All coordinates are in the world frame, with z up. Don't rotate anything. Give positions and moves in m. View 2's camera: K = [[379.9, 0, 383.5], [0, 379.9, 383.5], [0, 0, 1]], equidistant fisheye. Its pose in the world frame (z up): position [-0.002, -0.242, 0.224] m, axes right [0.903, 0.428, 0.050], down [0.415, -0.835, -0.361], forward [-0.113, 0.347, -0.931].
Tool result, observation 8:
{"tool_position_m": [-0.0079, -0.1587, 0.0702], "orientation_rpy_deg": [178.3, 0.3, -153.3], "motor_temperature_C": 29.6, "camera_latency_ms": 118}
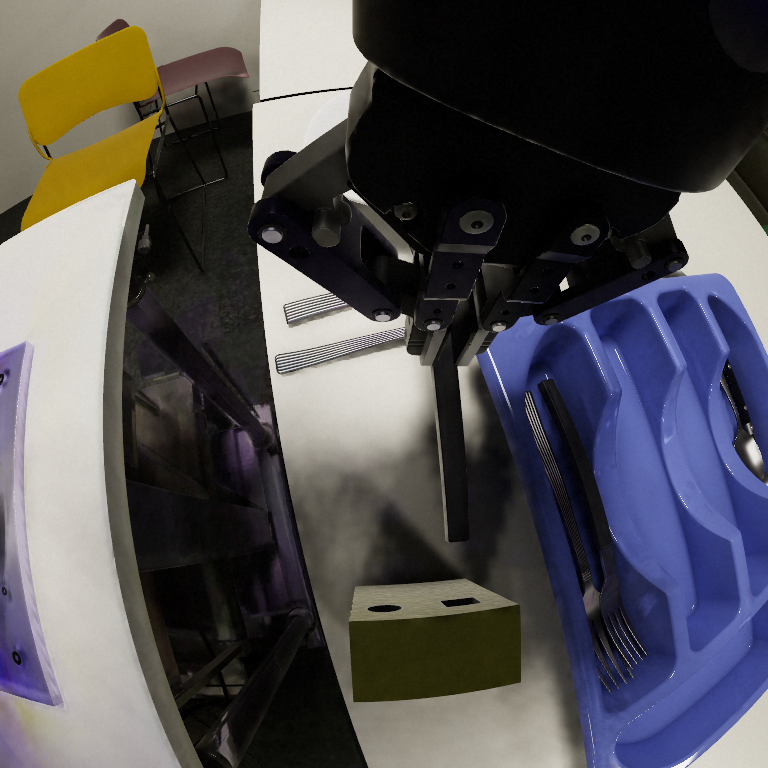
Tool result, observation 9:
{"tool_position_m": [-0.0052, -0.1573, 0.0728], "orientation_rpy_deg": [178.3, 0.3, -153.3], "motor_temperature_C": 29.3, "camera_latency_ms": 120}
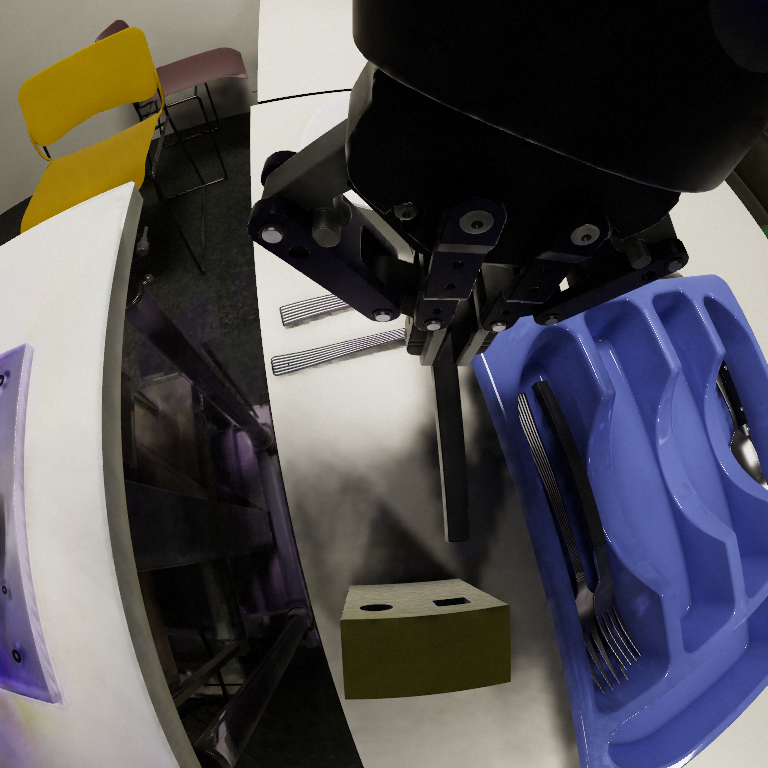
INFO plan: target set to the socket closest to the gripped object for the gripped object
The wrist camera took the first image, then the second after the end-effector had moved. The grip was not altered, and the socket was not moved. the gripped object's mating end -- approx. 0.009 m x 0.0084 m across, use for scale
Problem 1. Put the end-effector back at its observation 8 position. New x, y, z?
[-0.0079, -0.1587, 0.0702]
